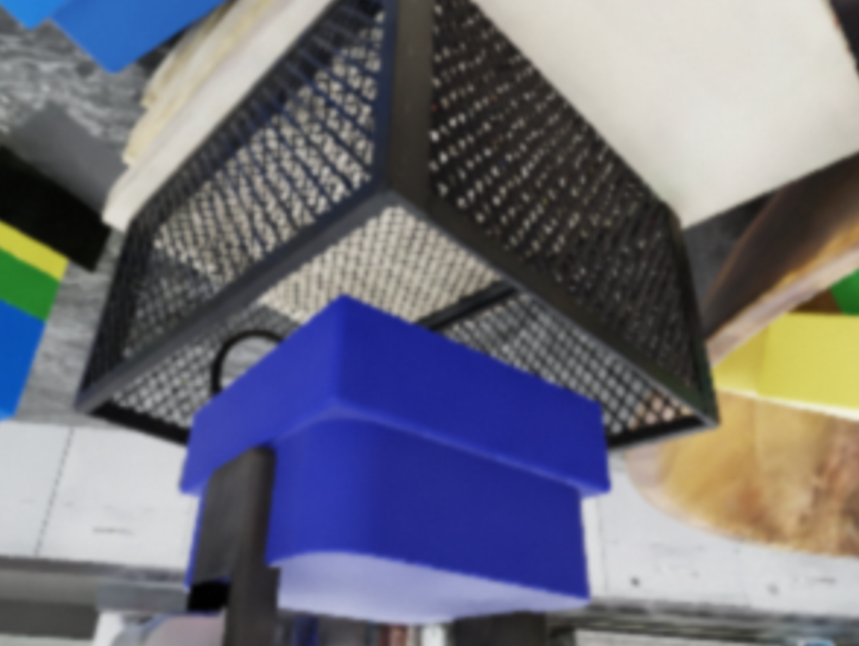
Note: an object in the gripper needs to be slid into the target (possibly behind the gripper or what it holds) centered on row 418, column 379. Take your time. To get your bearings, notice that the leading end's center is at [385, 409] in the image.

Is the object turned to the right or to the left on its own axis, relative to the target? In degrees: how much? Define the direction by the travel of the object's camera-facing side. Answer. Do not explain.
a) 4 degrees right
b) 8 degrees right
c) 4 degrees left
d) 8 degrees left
d

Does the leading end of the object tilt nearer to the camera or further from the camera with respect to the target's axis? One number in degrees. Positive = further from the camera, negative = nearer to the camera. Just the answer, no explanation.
0

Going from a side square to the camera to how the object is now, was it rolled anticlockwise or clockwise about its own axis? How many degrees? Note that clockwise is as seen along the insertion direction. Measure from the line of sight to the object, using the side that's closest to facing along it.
Clockwise, 35 degrees

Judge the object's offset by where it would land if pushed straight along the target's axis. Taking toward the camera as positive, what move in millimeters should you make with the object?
-6.4 mm

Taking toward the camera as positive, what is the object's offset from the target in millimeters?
6.4 mm

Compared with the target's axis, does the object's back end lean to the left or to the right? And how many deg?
Right, 1 degree

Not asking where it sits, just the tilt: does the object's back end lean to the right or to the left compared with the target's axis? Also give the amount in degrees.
Right, 1 degree

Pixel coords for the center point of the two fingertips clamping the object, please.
[385, 479]

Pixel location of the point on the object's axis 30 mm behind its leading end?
[379, 549]

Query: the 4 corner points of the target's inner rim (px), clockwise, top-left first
[86, 412], [395, 203], [709, 424], [372, 505]

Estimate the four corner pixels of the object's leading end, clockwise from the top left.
[191, 414], [341, 291], [604, 403], [411, 476]

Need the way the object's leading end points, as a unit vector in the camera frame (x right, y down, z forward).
[0.05, -0.88, 0.46]

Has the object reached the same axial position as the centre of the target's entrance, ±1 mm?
Yes

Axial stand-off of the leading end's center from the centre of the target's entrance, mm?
0.7 mm

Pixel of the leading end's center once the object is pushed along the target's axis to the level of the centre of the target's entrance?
[386, 406]
